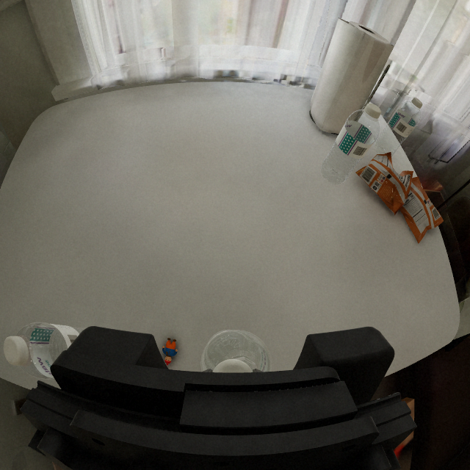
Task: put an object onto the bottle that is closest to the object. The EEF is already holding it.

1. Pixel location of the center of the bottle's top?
(242, 373)
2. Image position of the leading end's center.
(232, 378)
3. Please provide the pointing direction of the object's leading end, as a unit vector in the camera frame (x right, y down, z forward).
[-0.01, 0.47, 0.88]
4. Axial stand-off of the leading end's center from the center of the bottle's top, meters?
Unclear when looking along the axis: probably 0.0000 to 0.0170 m. A side view would settle it.
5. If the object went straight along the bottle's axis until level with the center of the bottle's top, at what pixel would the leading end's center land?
(232, 377)
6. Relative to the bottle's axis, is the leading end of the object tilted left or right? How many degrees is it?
Unclear from this view: probably between 7° left and 21° right. I'd look again from closer, or from another side.
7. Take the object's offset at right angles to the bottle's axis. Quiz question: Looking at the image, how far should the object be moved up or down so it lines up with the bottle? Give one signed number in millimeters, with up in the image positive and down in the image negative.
+2.8 mm
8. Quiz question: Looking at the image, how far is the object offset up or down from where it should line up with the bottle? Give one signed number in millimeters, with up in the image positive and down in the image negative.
-2.8 mm
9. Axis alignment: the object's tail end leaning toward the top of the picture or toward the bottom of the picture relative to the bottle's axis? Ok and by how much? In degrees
Can't tell exactly from this view: somewhere between 14° up and 14° down. A closer look or another angle would help.
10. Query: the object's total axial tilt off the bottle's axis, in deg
6°
